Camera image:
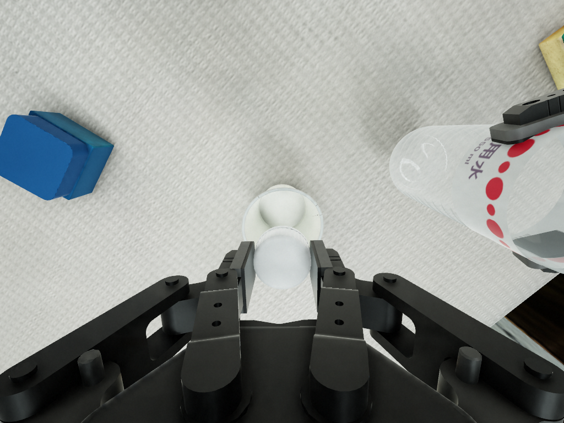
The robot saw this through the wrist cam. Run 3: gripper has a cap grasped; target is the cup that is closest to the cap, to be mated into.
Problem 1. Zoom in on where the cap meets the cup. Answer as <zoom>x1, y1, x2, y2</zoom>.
<zoom>170, 110, 370, 310</zoom>
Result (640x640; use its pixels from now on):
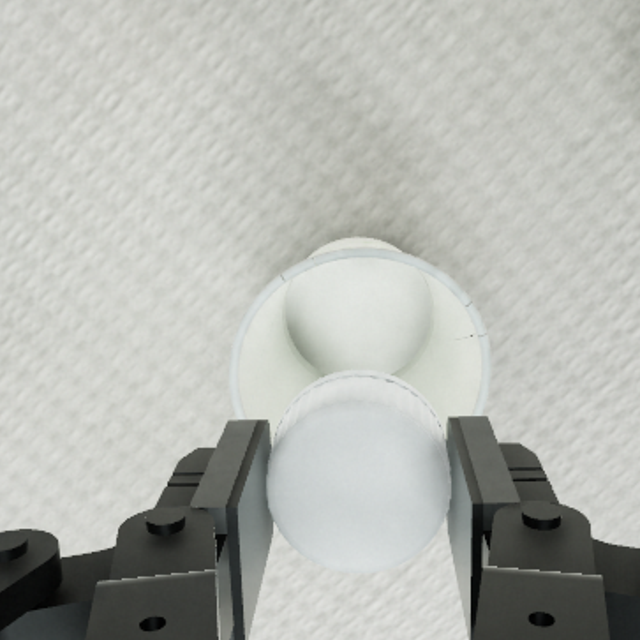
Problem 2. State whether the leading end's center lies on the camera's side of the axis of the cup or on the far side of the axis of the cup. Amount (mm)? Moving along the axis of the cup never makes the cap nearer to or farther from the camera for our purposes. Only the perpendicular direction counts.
13.6 mm to the camera's side
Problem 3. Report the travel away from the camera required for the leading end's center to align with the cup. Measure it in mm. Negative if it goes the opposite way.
13.6
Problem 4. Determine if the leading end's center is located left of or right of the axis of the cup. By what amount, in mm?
1.2 mm left
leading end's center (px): [360, 452]
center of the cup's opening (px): [363, 381]
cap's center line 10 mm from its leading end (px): [359, 473]
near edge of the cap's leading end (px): [357, 369]
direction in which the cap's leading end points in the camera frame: [0.02, -0.23, 0.97]
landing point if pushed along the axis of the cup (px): [357, 333]
